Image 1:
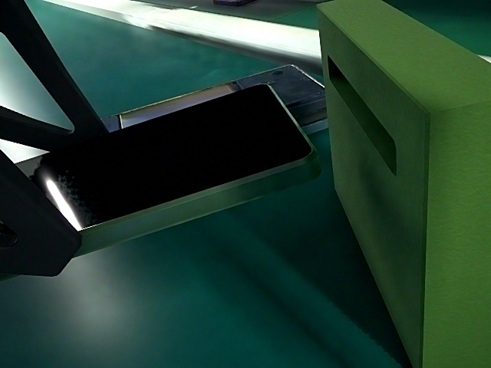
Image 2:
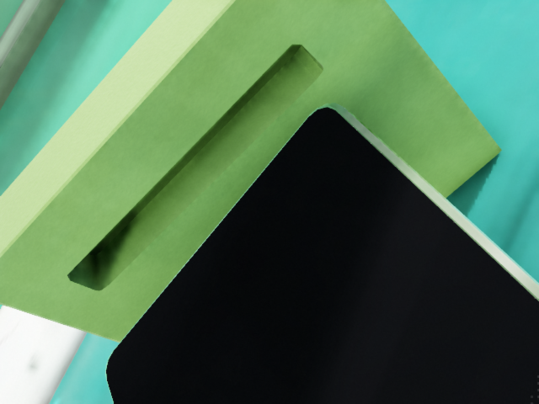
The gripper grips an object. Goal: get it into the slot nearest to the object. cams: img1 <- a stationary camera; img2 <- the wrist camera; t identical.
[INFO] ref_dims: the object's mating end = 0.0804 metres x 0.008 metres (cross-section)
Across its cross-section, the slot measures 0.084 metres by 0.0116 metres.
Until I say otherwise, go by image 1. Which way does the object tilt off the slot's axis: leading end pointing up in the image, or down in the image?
Up

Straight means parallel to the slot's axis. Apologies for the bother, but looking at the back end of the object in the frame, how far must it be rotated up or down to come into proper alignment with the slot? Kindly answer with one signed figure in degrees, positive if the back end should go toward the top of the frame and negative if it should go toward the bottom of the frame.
+7°

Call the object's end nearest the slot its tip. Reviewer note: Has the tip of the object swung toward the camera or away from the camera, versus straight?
The tip has swung 3° away from the camera.

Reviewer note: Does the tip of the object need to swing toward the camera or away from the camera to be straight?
The tip needs to swing 3° toward the camera.

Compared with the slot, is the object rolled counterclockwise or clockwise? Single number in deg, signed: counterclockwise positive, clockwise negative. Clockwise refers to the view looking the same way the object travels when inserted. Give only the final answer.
4

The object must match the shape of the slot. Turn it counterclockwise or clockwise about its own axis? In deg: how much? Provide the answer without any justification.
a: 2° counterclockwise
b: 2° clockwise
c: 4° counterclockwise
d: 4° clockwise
d
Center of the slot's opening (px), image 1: (354,103)
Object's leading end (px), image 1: (291,118)
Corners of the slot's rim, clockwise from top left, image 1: (327,53), (396,143), (396,179), (329,79)
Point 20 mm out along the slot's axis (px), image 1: (299,115)
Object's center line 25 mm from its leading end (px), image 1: (225,140)
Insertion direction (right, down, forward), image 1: [0.98, -0.20, -0.04]
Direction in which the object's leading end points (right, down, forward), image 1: [0.95, -0.31, -0.01]
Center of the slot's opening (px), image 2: (188,179)
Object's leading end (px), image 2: (214,242)
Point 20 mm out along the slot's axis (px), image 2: (208,232)
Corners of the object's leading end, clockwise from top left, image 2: (317,98), (338,114), (128,362), (101,358)
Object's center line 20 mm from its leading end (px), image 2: (252,308)
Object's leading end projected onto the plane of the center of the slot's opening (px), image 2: (190,180)
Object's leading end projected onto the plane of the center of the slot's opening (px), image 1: (354,105)
